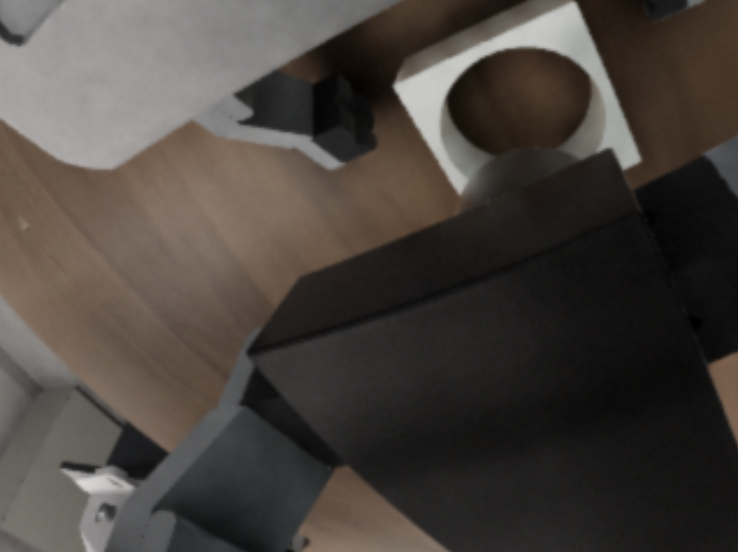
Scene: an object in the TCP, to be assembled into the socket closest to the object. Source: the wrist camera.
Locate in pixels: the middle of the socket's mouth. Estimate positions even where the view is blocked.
[523, 126]
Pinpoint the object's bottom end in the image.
[535, 220]
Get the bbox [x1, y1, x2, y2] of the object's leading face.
[457, 146, 614, 285]
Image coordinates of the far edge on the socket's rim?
[533, 194]
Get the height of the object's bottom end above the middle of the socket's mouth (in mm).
19
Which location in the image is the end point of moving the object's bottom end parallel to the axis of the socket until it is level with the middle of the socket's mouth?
[529, 175]
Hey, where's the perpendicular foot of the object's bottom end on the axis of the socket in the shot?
[529, 167]
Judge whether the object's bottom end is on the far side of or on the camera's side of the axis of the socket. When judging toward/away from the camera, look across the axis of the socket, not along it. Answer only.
far side
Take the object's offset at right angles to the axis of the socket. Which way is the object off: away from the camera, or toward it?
away
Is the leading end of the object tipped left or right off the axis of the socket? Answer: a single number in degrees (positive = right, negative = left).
+3
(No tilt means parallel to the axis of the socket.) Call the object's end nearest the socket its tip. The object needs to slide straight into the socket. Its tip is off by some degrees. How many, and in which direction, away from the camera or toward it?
11 degrees, away from the camera.
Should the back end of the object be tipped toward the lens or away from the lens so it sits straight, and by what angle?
Away from the lens, 11°
